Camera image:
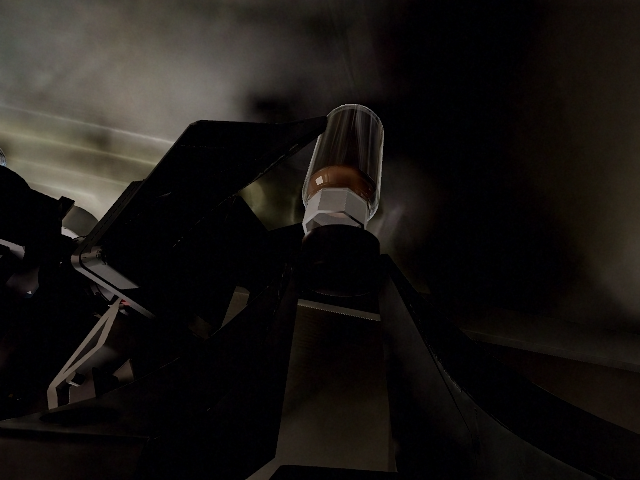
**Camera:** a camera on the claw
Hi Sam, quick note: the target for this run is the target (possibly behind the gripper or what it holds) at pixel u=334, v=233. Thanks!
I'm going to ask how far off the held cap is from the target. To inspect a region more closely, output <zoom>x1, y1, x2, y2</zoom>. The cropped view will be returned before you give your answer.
<zoom>290, 180, 440, 330</zoom>
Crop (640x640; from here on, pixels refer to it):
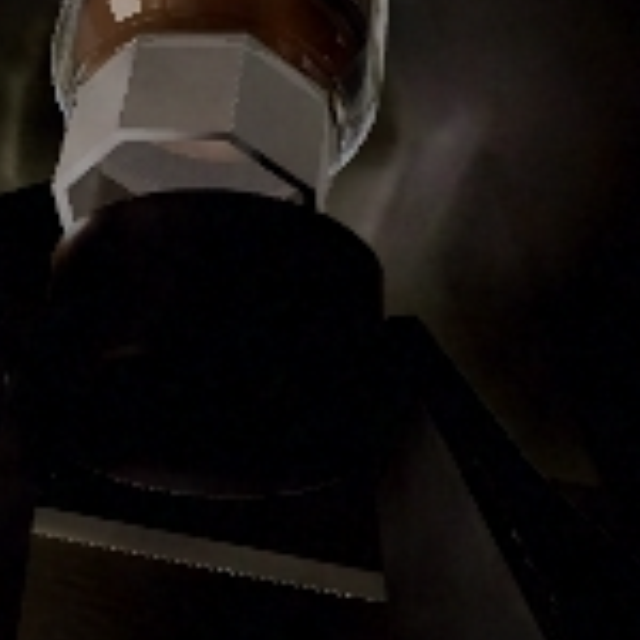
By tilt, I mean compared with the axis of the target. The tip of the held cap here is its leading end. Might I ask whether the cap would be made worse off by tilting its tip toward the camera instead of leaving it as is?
Yes
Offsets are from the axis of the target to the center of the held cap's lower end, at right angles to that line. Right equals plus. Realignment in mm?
-4.1 mm
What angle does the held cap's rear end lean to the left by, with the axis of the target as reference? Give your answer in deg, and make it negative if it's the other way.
-4.4
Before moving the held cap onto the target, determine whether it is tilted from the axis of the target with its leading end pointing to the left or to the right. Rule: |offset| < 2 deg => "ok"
Left
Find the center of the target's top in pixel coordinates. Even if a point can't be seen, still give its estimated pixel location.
(188, 226)
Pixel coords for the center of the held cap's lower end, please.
(216, 278)
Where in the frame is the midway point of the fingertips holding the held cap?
(213, 295)
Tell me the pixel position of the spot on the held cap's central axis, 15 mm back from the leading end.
(207, 401)
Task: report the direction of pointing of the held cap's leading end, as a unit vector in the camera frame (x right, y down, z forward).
[0.10, -0.86, 0.51]
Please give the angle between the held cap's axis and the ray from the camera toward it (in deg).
60.2 deg
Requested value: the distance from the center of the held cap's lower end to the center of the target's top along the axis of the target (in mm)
4.5 mm
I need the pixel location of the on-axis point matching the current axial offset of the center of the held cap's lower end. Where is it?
(182, 257)
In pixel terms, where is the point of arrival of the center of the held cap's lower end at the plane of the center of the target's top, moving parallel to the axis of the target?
(221, 247)
